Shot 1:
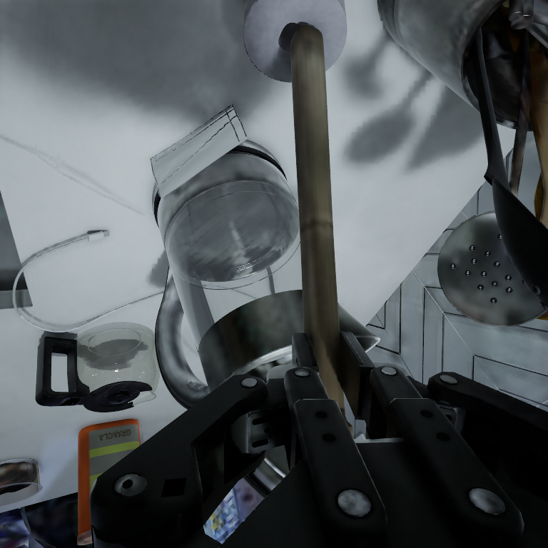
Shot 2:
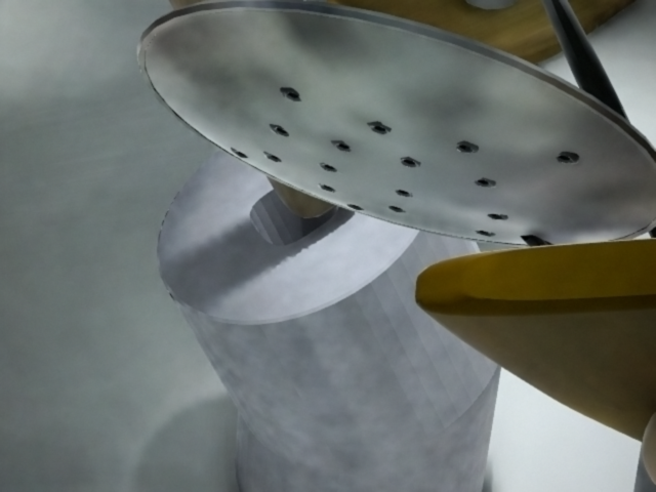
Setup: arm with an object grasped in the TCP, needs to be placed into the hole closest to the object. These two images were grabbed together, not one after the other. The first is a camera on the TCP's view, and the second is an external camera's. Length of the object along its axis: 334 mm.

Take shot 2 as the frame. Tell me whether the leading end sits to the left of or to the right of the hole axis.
right
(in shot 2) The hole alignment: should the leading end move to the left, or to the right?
left
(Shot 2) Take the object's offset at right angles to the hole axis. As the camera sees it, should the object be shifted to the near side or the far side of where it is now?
the far side
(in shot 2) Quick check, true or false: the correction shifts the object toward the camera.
False
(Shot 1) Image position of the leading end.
(306, 36)
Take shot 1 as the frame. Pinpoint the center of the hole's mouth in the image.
(294, 39)
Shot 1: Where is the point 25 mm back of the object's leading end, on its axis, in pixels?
(307, 65)
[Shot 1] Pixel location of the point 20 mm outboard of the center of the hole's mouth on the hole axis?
(295, 60)
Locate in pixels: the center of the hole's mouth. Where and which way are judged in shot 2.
(294, 208)
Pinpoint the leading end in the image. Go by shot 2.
(323, 191)
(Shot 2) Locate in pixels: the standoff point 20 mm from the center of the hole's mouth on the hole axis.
(262, 147)
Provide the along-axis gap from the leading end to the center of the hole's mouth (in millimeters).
3.8
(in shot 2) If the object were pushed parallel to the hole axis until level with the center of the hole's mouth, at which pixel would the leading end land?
(329, 203)
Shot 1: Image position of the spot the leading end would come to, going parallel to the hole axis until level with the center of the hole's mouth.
(306, 32)
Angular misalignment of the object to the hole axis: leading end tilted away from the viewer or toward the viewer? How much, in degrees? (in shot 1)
1° toward
